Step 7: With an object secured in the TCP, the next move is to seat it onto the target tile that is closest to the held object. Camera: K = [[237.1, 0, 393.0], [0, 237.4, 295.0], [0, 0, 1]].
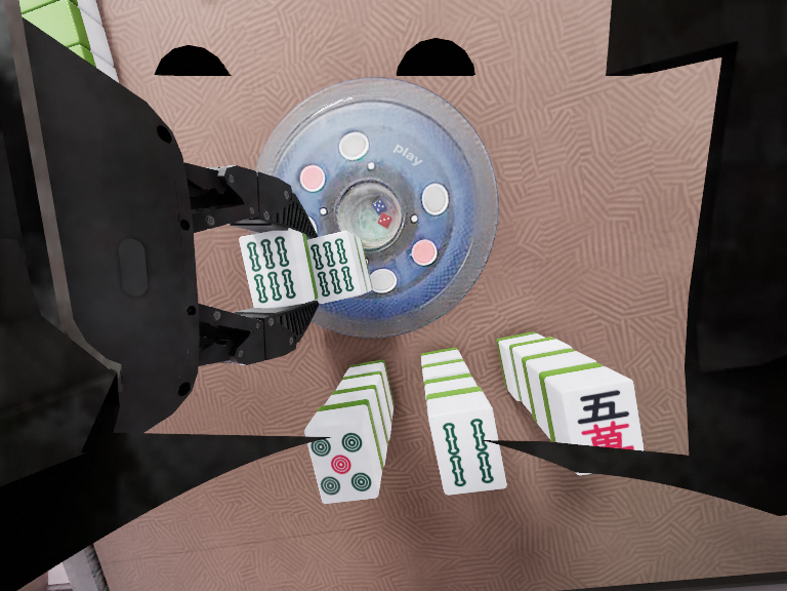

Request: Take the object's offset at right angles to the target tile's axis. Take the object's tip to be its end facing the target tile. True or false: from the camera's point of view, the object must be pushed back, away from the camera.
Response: False
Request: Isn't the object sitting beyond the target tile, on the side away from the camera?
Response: Yes
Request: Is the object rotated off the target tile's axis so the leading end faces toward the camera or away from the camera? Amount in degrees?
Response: Away, 1°
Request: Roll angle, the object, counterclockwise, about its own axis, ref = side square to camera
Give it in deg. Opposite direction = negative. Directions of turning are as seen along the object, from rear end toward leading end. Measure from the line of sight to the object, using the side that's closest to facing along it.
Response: +10
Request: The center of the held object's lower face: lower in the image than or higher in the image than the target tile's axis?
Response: Lower
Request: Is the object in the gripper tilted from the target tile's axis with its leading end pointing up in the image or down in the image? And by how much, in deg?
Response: 0°
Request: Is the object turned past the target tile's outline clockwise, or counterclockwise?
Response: clockwise
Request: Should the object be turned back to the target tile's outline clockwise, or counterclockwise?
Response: counterclockwise
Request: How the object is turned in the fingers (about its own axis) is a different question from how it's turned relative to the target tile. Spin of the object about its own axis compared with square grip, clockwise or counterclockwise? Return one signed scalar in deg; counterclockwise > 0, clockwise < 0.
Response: +10
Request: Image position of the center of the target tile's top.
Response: (332, 267)
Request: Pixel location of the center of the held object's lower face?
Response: (290, 270)
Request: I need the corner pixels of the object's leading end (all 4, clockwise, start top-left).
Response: (260, 241), (306, 233), (319, 299), (274, 306)
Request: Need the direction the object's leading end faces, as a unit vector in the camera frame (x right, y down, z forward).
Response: [0.06, -0.10, 0.99]
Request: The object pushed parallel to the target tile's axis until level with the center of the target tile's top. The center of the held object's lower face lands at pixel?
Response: (292, 270)
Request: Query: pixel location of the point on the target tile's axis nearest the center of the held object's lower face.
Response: (330, 267)
